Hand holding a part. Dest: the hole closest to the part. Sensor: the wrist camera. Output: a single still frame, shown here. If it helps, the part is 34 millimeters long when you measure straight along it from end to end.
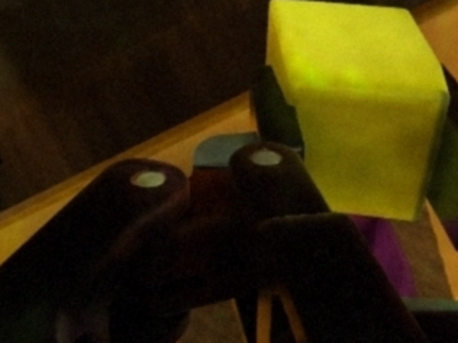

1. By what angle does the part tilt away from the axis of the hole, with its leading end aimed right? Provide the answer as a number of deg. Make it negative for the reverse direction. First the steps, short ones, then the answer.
Leading end at (335, 166)
30 mm back along its center line: (350, 59)
If it were straight, that would be at (344, 47)
The difference has a component of 6.9 px right
At about 5.14 px/mm, that's 6.9 / 5.14 = 1.3 mm
Its back end leans asin(1.3 / 30) = 2° that way, so its leading end points left
Final answer: -2
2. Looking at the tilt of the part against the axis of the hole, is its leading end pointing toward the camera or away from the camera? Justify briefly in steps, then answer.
If it were straight, the part would be seen about 52° from end-on
It's seen about 45° from end-on
Its back end leans 52 - 45 = 7° toward the camera, so its leading end points away from the camera
Final answer: away
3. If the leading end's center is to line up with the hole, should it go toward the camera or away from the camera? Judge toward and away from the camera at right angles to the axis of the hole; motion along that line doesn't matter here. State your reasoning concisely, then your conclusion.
Leading end at (335, 166), hole at (328, 247)
Gap along the axis ≈ 25.3 mm
Pushed straight in, it lands at (328, 252)
Its miss has a component of 5.5 px toward the camera
Scale that way ≈ 3.03 px/mm
Offset = 5.5 / 3.03 = 1.8 mm
Final answer: away
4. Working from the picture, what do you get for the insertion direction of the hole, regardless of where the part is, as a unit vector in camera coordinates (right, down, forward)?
[0.03, 0.89, 0.46]
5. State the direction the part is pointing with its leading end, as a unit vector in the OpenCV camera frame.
[0.01, 0.82, 0.58]
